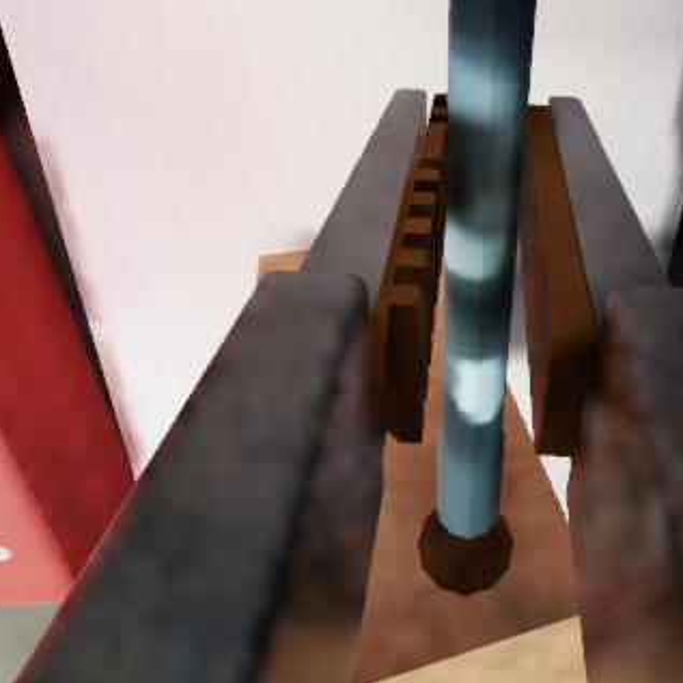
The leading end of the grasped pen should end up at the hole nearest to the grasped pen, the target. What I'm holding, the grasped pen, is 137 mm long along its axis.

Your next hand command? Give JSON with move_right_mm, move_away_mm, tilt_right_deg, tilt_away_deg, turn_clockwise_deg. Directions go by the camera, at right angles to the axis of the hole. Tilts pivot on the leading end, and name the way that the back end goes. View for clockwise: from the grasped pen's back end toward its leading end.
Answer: {"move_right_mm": -0.1, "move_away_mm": -4.3, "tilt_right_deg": 0, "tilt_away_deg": -1, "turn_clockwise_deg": 0}

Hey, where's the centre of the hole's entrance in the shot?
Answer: (465, 542)

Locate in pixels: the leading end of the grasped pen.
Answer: (468, 511)

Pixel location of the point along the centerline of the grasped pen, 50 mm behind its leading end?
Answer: (479, 281)

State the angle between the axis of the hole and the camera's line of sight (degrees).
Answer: 31°

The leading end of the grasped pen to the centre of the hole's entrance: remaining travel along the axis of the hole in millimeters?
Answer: 1.9 mm

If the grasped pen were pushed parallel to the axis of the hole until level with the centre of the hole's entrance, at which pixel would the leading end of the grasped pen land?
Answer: (467, 518)
